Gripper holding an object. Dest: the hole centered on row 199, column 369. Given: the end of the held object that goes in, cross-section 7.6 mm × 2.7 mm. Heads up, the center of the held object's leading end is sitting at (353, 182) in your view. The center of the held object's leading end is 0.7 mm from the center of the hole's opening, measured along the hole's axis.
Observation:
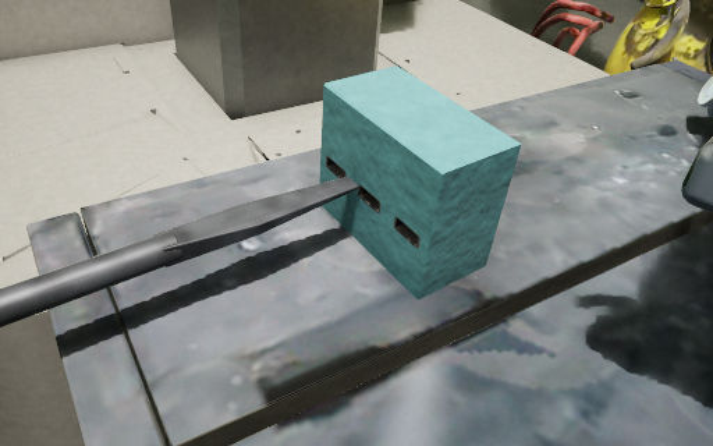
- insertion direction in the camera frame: [0.81, -0.32, 0.49]

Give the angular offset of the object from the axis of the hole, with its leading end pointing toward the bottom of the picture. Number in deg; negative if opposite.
0

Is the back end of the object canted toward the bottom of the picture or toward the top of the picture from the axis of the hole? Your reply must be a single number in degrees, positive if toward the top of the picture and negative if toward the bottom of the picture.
0
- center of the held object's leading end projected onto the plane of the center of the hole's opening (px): (355, 181)

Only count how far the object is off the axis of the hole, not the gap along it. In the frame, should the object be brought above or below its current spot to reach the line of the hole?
Below

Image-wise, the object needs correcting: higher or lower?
Lower
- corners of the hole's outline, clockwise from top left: (360, 185), (379, 202), (378, 213), (359, 195)
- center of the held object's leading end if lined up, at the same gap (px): (367, 199)
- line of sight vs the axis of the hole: 59°

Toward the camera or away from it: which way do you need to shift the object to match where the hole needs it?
Toward

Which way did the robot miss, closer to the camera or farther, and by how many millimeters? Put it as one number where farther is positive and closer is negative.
+3.4 mm
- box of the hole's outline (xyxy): [359, 185, 379, 213]
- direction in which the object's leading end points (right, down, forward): [0.81, -0.32, 0.50]
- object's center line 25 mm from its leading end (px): (269, 212)
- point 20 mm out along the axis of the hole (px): (302, 224)
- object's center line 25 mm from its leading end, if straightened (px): (268, 212)
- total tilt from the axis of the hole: 1°
